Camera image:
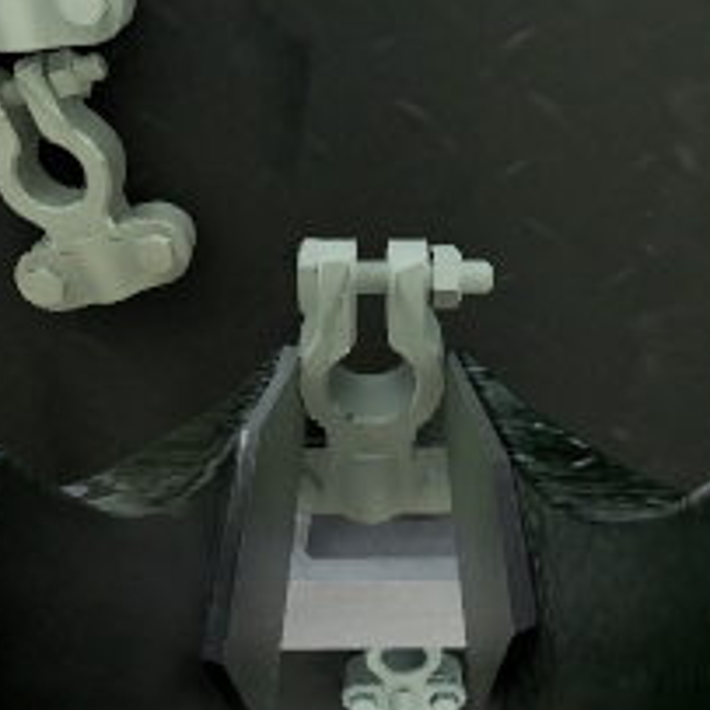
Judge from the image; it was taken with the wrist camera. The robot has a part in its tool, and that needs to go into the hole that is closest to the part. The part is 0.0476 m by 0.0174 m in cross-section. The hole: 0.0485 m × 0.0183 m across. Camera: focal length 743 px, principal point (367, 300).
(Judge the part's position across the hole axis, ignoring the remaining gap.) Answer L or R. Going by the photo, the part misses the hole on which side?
L

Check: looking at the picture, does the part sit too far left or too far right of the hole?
Too far left

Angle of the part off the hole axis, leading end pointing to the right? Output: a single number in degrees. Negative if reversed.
0

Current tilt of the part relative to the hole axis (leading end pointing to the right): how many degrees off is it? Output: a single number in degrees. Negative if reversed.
0

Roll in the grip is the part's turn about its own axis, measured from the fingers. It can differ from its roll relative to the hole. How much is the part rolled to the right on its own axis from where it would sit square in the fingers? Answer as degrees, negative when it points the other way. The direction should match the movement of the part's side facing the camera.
1

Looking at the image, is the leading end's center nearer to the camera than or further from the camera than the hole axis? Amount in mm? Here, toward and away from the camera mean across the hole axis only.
1.0 mm nearer

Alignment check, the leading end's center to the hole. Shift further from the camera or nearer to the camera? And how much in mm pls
1.0 mm further

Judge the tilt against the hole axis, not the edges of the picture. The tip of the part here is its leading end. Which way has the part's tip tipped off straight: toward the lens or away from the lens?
Toward the lens, by 13°.

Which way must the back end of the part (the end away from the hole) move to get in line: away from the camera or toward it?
Toward it

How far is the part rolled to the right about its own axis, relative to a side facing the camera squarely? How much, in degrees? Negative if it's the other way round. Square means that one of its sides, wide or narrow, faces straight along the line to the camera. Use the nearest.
1
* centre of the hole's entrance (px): (402, 520)
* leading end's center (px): (370, 495)
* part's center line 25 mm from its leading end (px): (370, 407)
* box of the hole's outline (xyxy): [296, 485, 512, 558]
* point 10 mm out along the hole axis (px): (403, 498)
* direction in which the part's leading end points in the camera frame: [0.00, 0.85, 0.53]
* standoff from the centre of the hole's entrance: 12.8 mm
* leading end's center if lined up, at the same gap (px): (404, 491)
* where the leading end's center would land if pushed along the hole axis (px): (370, 523)
